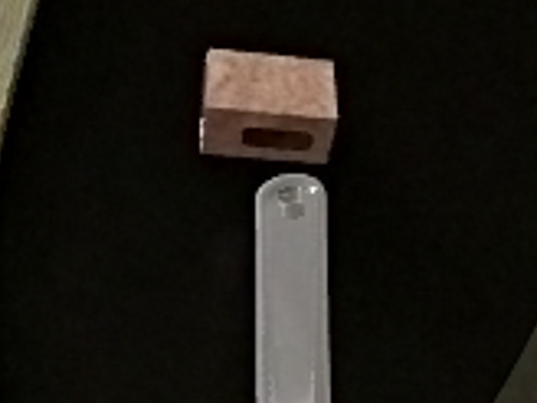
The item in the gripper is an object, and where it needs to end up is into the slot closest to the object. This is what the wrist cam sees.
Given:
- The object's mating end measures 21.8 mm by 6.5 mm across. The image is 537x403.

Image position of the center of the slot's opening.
(276, 139)
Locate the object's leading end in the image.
(290, 178)
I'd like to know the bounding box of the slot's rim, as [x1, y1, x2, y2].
[240, 127, 313, 150]
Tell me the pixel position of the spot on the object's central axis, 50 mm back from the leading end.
(293, 292)
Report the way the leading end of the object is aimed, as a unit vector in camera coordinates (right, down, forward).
[-0.07, -0.56, 0.83]
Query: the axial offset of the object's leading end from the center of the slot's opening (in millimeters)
18.0 mm
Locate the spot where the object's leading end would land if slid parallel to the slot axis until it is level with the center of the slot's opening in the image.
(289, 139)
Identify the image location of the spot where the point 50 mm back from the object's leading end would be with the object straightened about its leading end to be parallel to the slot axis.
(295, 307)
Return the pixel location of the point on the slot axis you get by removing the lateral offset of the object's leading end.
(277, 178)
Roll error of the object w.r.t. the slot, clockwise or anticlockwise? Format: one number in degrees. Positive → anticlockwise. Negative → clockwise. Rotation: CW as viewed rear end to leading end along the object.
16
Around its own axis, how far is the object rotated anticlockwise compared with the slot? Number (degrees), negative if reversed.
16
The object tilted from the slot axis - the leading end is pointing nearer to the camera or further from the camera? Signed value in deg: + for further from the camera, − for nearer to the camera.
7
